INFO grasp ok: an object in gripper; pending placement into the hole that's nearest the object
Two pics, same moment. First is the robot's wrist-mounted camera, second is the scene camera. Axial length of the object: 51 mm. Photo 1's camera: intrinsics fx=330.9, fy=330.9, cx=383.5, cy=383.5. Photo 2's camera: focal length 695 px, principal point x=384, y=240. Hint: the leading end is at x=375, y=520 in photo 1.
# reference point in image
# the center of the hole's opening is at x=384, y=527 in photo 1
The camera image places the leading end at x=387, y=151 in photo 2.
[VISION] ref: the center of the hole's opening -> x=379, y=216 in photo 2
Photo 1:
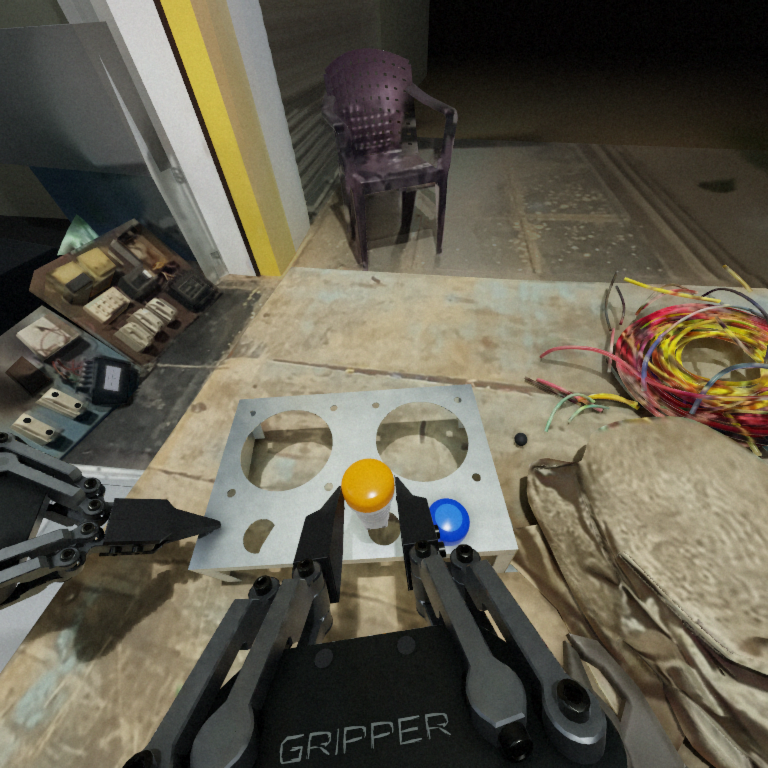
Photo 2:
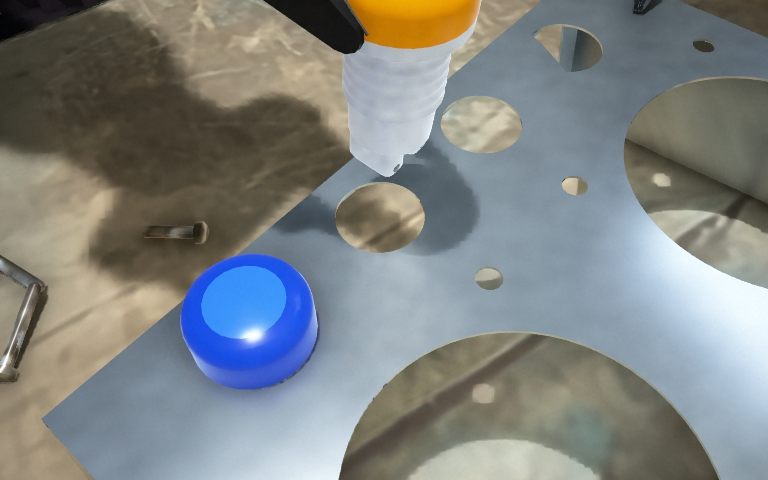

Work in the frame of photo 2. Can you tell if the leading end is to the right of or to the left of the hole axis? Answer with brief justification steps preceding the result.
Leading end at x=387, y=151, hole at x=379, y=216
Gap along the axis ≈ 18.3 mm
Pushed straight in, it lands at x=388, y=203
Its miss has a component of 8.8 px right
Scale that way ≈ 4.14 px/mm
Offset = 8.8 / 4.14 = 2.1 mm
Answer: Right

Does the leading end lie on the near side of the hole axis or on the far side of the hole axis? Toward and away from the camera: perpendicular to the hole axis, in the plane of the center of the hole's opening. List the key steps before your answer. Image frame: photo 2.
Photo 2: leading end at x=387, y=151, hole at x=379, y=216
Photo 1: leading end at x=375, y=520, hole at x=384, y=527
Let g be the gap along the axis, d the offset away from photo 2's camera, and s the offset to the right in photo 2
s ≈ 2.1 mm
In photo 2 it looks 14.2 mm out along the axis: 0.62 g + 0.79 d - 0.01 s = 14.2
In photo 1 it looks 5.0 mm out along the axis: 0.3 g - 0.56 d + 0.77 s = 5.0
Solving: g = 18.2 mm, d = 3.7 mm
Answer: Far side

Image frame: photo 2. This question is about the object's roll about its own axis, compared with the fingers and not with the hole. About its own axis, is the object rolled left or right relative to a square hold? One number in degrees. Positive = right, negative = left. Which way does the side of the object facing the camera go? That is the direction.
-2

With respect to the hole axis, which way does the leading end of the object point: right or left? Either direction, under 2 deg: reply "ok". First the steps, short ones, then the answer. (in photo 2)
Leading end at x=387, y=151
30 mm back along its center line: x=397, y=44
If it were straight, that would be at x=384, y=40
The difference has a component of 12.5 px right
At about 5.36 px/mm, that's 12.5 / 5.36 = 2.3 mm
Its back end leans asin(2.3 / 30) = 4° that way, so its leading end points left
Answer: Left

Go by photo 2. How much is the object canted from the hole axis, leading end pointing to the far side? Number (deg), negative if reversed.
2

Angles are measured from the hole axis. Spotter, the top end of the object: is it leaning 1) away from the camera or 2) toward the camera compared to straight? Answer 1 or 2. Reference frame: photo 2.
2
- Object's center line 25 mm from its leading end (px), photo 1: x=371, y=501
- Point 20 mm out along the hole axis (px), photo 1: x=382, y=517
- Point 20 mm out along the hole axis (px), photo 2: x=377, y=159
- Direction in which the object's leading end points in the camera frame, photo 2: [-0.06, 0.56, 0.83]
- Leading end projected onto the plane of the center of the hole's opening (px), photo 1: x=377, y=529

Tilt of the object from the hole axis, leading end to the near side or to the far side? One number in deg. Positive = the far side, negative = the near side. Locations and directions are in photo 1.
-5

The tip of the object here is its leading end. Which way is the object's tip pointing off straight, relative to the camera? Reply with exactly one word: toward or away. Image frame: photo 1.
toward

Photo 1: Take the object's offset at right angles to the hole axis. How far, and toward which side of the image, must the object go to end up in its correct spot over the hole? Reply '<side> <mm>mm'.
right 4.3mm

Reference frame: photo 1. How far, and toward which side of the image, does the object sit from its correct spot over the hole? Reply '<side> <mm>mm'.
left 4.3mm
